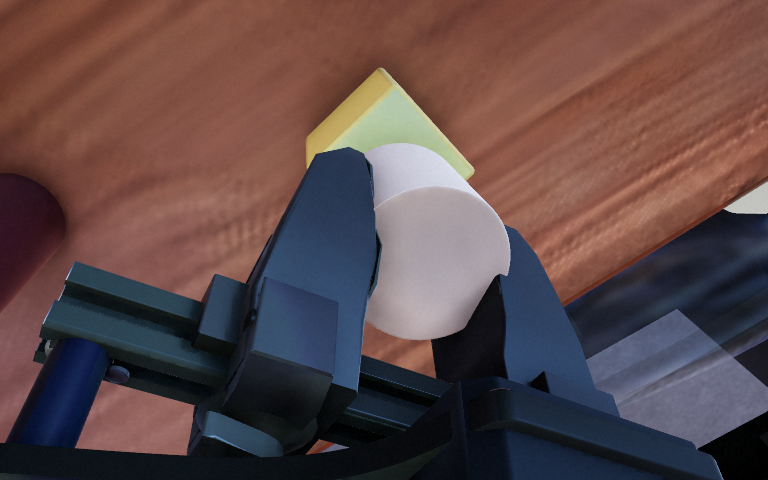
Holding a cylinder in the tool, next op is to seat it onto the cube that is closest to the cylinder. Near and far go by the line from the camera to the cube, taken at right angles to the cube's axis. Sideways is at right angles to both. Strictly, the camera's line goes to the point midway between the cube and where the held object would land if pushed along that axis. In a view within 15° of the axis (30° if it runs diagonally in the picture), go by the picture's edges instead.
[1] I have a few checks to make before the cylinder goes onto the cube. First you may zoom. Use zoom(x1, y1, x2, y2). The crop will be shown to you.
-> zoom(270, 0, 600, 330)
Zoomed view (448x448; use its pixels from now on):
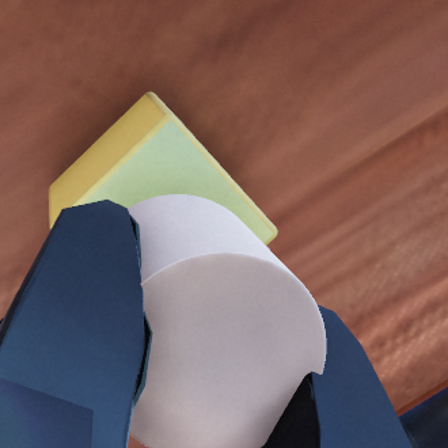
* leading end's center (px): (172, 284)
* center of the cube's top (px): (166, 231)
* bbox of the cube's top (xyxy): [45, 109, 282, 342]
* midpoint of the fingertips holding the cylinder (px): (184, 317)
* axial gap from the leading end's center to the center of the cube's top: 17 mm
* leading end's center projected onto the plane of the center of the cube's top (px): (158, 251)

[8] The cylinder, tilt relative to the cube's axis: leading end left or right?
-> left

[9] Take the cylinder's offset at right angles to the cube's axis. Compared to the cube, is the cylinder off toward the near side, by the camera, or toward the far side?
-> Toward the far side, 3 mm.

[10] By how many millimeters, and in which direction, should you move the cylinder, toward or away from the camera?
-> 3 mm toward the camera
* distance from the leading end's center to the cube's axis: 4 mm
